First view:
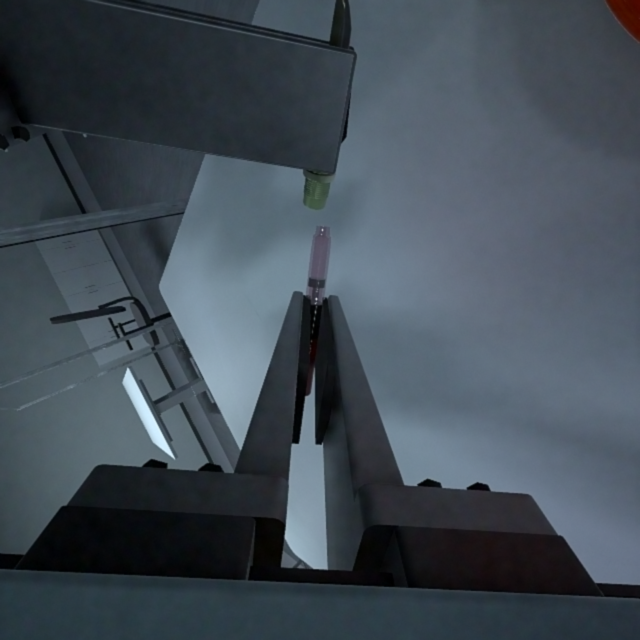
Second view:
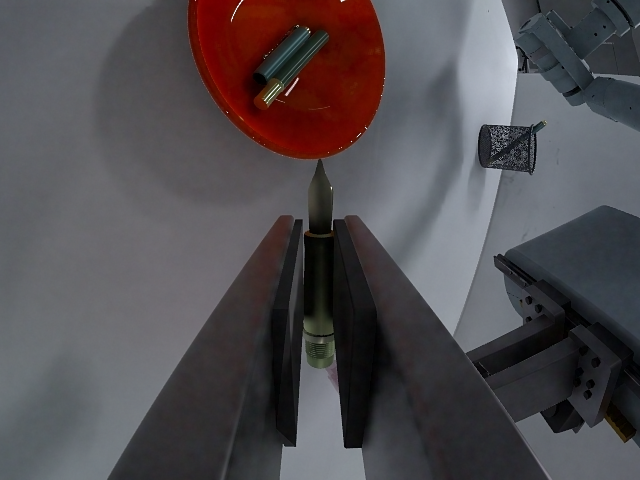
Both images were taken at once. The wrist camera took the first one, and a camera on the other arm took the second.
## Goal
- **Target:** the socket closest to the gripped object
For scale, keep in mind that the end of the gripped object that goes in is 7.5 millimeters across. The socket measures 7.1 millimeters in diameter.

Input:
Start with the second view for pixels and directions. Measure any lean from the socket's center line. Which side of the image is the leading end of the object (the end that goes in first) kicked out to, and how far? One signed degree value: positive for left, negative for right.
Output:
26.4°

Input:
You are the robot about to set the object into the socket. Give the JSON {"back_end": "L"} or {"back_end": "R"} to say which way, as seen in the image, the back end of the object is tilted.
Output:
{"back_end": "R"}

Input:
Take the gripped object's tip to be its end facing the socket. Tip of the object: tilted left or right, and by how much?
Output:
Left by 26.4°

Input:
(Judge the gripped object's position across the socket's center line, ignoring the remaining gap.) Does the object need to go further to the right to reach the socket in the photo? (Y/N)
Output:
N

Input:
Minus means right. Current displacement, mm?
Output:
-4 mm

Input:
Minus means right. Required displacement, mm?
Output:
4 mm

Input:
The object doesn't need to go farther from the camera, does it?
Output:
No, it doesn't.

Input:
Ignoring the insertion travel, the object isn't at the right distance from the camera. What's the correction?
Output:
Bring it closer to the camera.

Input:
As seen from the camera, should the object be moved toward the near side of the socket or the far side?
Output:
near
